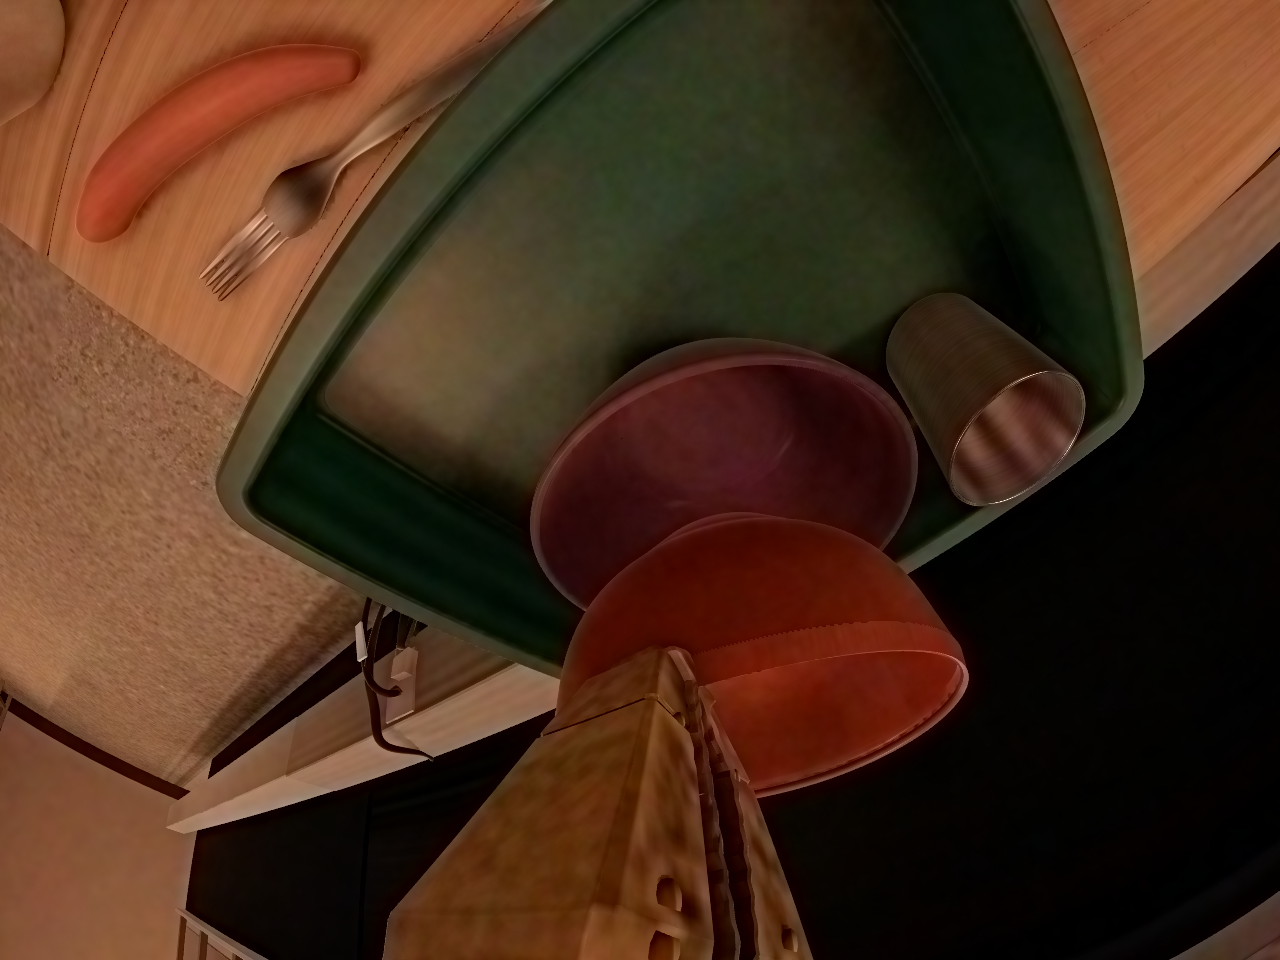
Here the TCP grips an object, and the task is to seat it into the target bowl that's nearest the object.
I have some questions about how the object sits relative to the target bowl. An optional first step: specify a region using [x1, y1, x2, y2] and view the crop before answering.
[350, 130, 1110, 890]
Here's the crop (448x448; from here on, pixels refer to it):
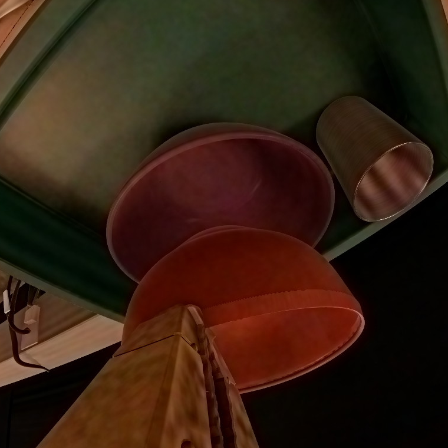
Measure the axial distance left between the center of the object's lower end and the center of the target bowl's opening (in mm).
2 mm
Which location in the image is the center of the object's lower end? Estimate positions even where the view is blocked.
x=221, y=255
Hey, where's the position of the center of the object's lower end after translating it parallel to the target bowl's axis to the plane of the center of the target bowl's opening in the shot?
x=220, y=253
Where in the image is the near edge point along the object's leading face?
x=212, y=225
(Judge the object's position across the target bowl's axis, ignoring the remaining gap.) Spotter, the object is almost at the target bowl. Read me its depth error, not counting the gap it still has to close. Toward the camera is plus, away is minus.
-16 mm
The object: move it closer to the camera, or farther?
Closer
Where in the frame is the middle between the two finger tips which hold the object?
x=179, y=310
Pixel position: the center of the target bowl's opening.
x=226, y=236
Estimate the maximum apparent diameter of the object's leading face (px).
93 px
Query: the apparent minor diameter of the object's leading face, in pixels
55 px
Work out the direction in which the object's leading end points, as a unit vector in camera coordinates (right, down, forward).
[-0.10, -0.69, 0.72]
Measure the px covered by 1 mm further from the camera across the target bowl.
1.0
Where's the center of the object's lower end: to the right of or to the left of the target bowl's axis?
left
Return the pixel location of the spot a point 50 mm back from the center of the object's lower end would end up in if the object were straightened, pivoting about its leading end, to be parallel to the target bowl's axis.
x=235, y=318
